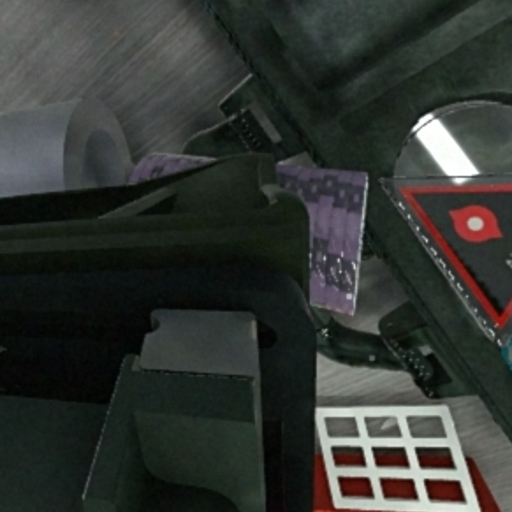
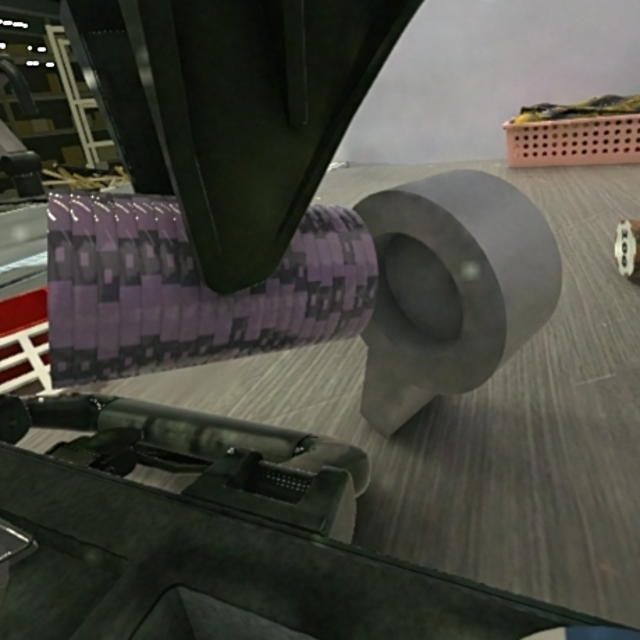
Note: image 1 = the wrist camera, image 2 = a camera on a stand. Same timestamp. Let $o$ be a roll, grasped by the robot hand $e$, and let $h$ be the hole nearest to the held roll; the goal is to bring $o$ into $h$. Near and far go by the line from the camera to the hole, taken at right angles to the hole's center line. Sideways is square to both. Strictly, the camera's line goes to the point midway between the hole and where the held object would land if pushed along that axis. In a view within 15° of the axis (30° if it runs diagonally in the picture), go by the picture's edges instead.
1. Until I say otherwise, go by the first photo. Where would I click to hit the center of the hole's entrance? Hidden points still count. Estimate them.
(107, 182)

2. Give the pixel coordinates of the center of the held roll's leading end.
(150, 207)

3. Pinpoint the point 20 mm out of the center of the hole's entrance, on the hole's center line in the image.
(154, 176)

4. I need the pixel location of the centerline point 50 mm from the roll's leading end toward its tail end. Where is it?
(297, 231)

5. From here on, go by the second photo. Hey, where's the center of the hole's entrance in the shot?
(405, 296)

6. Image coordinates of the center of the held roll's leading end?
(337, 272)

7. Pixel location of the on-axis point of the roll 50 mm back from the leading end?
(145, 283)

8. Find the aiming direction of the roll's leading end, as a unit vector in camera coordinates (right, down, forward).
[0.81, -0.01, 0.58]

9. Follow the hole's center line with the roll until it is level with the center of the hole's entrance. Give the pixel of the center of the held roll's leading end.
(385, 251)

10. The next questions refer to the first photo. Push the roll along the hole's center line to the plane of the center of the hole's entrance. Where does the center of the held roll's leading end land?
(98, 212)

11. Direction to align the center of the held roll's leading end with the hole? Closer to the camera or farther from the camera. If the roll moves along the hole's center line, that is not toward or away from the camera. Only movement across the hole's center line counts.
Farther

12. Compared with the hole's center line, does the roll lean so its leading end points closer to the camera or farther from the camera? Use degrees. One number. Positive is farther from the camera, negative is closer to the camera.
12

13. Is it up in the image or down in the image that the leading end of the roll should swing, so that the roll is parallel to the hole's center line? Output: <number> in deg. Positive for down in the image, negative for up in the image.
13

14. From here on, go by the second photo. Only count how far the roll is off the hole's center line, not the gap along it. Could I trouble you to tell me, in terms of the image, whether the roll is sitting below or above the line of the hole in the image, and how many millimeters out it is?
Above, 15.9 mm

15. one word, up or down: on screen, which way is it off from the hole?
up
